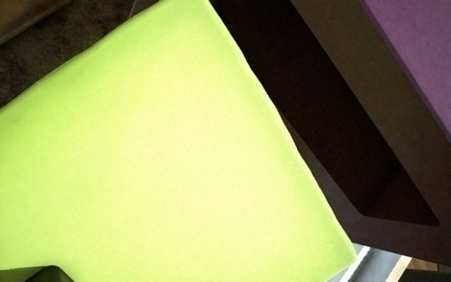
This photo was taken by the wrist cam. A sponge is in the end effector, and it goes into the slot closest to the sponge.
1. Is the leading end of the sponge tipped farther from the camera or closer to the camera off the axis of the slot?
Closer
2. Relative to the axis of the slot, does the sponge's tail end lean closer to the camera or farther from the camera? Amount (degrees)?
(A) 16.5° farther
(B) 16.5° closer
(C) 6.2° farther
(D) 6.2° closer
A
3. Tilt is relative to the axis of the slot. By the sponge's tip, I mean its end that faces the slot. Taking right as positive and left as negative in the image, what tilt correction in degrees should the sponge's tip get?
-12.1°
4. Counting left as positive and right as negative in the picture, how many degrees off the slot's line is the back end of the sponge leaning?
12.1°
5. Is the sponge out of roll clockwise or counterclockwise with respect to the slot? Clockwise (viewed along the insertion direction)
Clockwise
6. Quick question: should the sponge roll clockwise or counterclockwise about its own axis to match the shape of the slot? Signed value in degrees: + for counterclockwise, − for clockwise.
+3.5
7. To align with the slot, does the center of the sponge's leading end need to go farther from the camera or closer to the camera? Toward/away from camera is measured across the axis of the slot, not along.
Farther
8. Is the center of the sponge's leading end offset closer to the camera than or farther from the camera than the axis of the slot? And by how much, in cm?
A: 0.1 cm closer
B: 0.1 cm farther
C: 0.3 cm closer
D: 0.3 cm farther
A
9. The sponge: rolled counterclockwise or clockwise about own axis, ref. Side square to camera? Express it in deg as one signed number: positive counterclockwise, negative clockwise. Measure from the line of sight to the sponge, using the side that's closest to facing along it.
-16.9
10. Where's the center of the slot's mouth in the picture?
(318, 112)
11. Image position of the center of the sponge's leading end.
(276, 125)
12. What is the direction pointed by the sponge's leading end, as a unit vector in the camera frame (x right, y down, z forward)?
[0.83, -0.56, 0.05]
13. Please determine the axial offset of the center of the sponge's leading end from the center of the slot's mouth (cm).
1.1
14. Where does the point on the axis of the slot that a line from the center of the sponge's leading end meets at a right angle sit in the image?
(290, 143)
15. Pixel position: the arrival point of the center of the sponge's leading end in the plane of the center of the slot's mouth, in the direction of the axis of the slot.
(305, 95)
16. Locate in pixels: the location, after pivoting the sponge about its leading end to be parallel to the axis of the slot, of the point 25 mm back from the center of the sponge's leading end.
(199, 204)
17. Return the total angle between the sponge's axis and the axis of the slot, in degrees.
20.4
